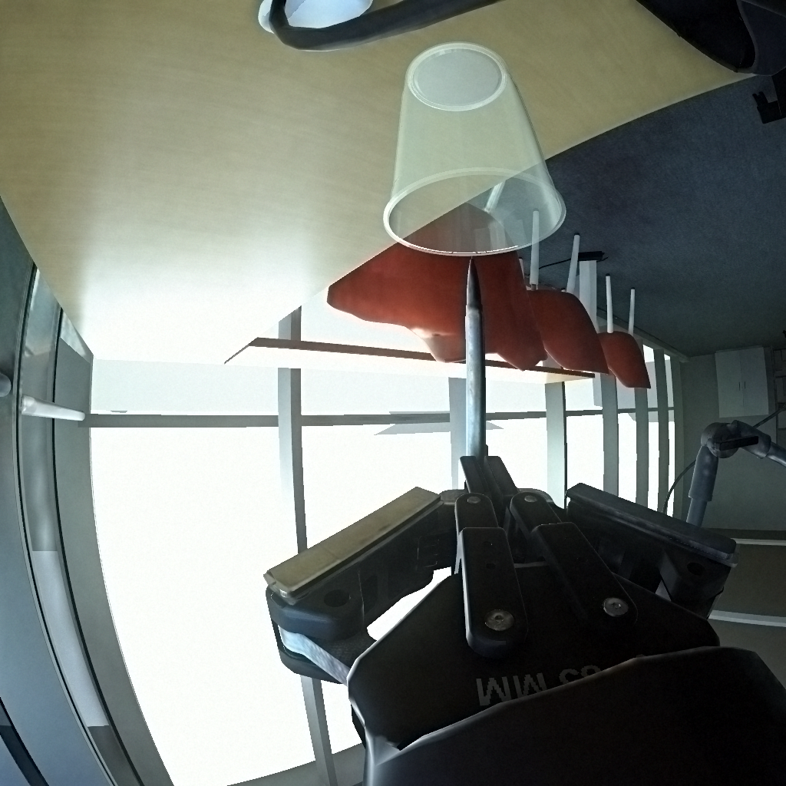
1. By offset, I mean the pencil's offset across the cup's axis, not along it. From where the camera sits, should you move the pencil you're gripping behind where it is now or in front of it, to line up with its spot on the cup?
Behind

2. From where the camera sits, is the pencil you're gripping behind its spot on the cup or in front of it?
In front

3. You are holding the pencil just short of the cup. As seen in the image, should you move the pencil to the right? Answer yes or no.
Yes

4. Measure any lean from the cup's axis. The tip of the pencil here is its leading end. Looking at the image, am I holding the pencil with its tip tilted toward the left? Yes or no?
No

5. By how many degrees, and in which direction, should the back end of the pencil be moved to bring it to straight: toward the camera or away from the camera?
2°, away from the camera
